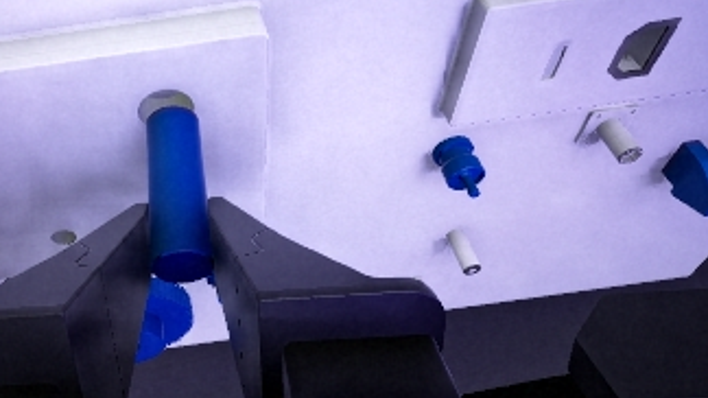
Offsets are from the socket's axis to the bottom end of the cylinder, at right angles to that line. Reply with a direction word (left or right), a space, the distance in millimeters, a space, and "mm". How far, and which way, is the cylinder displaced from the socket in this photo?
right 1.4 mm

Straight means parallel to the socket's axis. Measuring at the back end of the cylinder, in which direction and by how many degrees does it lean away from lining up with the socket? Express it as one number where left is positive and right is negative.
+3.2°

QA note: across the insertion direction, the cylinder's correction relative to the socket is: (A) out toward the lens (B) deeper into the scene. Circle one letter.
A
